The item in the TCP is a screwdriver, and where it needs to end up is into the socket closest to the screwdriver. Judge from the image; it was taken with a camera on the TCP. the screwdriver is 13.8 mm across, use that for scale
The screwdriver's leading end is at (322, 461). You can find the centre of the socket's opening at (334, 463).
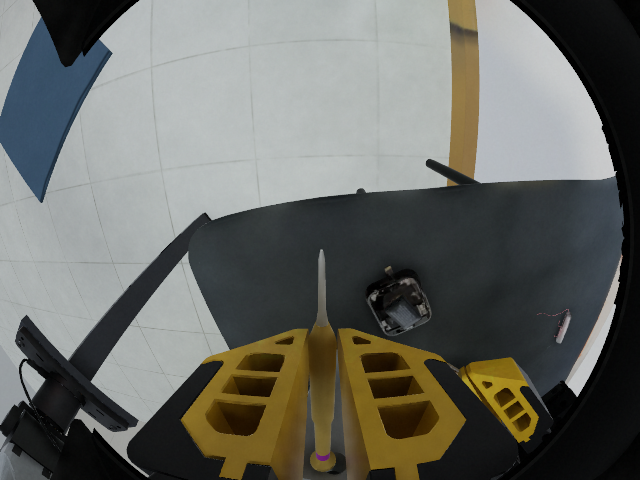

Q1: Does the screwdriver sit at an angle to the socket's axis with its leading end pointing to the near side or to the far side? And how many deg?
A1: 4.4° to the near side

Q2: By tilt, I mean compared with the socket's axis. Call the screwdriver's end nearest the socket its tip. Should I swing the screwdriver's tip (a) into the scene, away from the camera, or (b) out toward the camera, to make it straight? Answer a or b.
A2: a

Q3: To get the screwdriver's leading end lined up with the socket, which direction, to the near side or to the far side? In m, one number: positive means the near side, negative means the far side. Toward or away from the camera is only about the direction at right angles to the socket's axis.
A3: -0.001

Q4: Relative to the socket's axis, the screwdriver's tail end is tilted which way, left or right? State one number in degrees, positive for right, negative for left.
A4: -0.1
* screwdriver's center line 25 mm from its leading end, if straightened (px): (322, 445)
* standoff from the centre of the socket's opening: 0.004 m
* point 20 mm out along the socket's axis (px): (335, 450)
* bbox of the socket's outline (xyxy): [321, 452, 347, 474]
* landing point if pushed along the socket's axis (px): (323, 463)
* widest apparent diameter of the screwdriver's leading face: 25 px
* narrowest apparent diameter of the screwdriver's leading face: 21 px
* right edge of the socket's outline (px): (347, 463)

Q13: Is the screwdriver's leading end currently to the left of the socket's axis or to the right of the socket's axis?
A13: left

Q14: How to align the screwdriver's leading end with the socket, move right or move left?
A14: right
